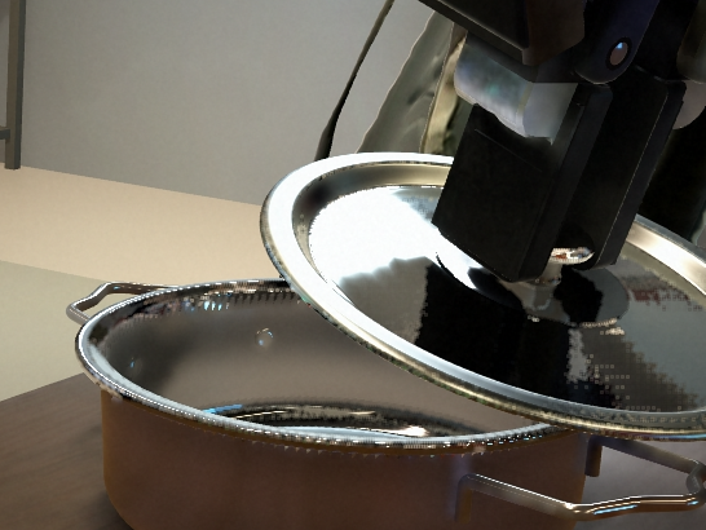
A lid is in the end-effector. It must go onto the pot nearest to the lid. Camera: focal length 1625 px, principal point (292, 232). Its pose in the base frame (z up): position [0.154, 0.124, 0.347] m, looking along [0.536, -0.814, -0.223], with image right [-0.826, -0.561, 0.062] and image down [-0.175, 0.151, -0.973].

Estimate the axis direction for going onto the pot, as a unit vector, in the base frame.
[0.00, 0.00, -1.00]
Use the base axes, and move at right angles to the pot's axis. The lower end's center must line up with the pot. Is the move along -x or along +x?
+x
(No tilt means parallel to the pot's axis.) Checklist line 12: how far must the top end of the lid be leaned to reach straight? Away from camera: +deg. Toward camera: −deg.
11°
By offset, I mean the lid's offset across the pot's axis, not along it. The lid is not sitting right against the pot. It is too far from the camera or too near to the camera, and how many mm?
Too far from the camera, by 3.5 mm.
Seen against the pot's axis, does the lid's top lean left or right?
right
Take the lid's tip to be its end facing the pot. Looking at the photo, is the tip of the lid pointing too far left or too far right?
It's pointing too far left.
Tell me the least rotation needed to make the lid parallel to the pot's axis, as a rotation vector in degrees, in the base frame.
[4, 16, 0]
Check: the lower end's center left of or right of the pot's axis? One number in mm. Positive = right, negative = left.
+30.4
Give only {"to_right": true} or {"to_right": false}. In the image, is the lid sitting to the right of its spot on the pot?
{"to_right": true}
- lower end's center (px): (525, 290)
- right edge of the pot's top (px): (629, 373)
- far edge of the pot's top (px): (368, 280)
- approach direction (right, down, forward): [-0.06, 0.97, 0.22]
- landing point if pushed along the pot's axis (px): (518, 357)
